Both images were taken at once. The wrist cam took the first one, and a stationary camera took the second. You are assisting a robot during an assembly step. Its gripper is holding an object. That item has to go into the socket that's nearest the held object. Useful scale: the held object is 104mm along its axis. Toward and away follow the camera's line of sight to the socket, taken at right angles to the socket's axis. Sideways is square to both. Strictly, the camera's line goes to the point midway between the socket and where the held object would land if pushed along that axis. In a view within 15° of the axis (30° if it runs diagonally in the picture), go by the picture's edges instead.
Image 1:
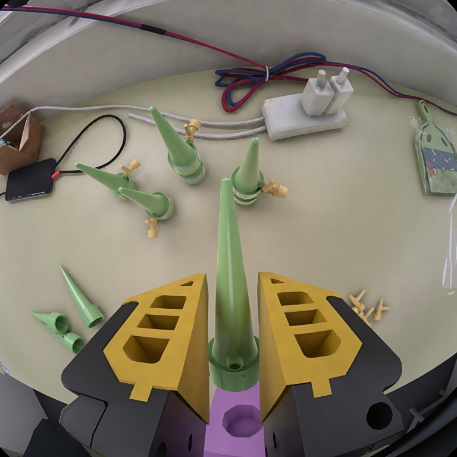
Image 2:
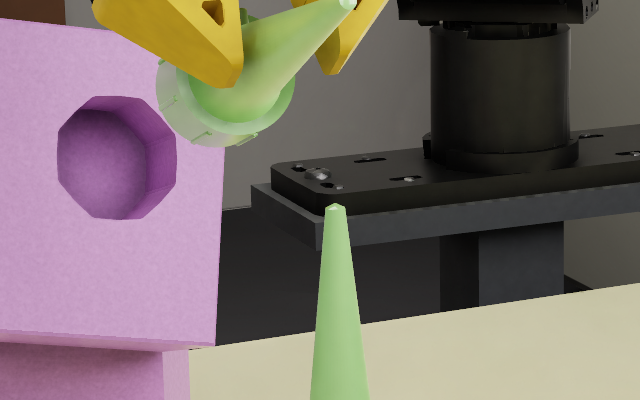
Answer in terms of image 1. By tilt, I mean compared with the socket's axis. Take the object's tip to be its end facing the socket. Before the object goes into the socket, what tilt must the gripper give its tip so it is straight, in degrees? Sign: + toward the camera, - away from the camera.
+3°
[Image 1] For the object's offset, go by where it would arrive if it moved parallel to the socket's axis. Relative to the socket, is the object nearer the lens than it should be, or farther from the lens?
Nearer
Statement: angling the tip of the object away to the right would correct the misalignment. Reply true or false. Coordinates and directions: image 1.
true
